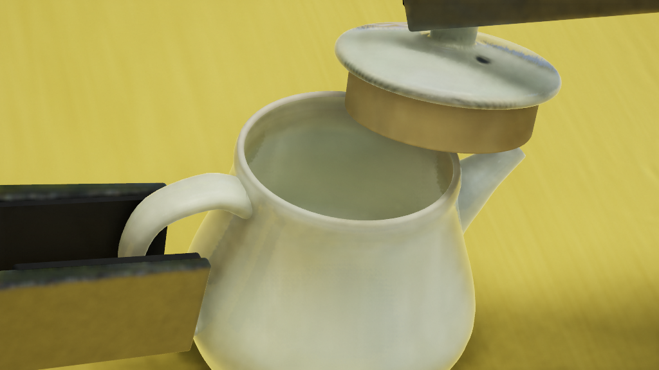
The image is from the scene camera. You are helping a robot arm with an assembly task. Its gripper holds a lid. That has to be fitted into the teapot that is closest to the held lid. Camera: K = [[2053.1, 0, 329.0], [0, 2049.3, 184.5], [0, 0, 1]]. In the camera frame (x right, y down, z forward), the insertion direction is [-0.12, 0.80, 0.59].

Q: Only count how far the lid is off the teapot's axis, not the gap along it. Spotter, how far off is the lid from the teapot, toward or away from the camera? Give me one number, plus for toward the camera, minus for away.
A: -11 mm
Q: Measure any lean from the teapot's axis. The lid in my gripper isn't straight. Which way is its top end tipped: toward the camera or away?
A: Away from the camera.
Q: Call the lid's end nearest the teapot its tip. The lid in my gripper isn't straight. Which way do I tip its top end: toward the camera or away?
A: Toward the camera.
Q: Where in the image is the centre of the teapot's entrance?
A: (349, 154)
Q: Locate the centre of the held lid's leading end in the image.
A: (438, 118)
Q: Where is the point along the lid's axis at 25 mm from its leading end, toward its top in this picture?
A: (453, 32)
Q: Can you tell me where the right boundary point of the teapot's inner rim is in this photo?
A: (454, 171)
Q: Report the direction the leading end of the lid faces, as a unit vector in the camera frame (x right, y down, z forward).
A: [-0.15, 0.92, 0.37]
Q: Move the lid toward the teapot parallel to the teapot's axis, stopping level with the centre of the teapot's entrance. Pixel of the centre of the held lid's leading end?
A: (433, 144)
